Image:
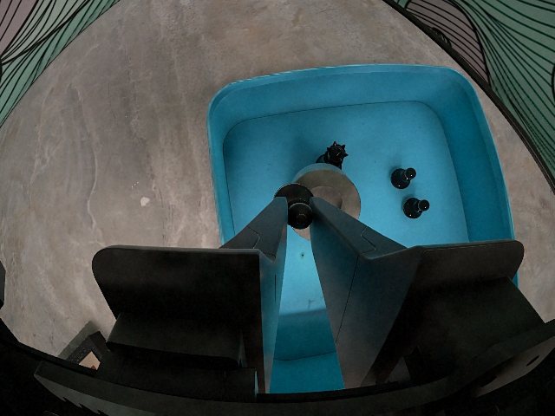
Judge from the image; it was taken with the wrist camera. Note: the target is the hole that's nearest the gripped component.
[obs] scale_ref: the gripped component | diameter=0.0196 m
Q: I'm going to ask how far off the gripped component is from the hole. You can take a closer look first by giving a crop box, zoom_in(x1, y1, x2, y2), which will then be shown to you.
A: zoom_in(210, 130, 380, 300)
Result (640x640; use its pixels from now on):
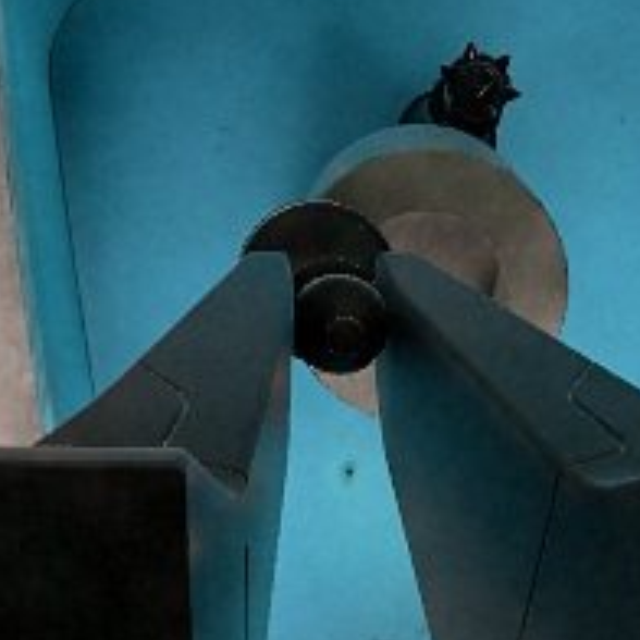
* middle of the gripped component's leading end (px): (314, 274)
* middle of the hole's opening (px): (426, 292)
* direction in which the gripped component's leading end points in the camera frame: [-0.03, -0.19, 0.98]
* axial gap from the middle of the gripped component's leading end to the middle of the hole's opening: 2.3 mm
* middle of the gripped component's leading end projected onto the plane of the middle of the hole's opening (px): (315, 270)
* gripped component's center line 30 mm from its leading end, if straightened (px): (295, 351)
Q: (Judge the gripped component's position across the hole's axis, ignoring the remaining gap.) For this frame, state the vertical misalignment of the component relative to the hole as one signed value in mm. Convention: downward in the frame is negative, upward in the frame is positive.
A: +2.5 mm
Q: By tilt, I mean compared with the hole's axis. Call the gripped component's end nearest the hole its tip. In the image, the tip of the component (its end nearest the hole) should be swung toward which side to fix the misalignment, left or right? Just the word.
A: right
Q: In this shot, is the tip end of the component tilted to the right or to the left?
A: It's tilted to the left.
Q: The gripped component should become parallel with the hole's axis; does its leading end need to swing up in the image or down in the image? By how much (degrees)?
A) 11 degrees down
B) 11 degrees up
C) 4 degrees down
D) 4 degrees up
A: D
